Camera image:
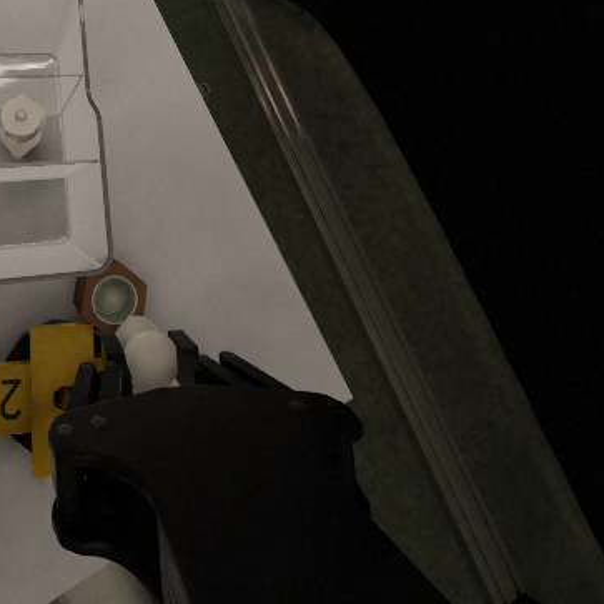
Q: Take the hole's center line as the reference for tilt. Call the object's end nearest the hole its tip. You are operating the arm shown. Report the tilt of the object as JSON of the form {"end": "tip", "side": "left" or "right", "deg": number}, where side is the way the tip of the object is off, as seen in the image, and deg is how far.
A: {"end": "tip", "side": "right", "deg": 5}

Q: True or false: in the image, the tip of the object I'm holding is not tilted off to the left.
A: True

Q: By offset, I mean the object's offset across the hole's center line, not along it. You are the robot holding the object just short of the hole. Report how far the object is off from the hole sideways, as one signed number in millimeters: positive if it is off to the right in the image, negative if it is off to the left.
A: +6.7 mm

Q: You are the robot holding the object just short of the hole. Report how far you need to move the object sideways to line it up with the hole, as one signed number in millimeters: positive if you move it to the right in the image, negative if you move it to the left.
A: -6.7 mm

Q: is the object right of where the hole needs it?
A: yes

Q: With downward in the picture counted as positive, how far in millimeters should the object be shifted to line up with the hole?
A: -15.5 mm

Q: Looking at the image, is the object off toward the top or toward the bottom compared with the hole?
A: It's off toward the bottom of the image.
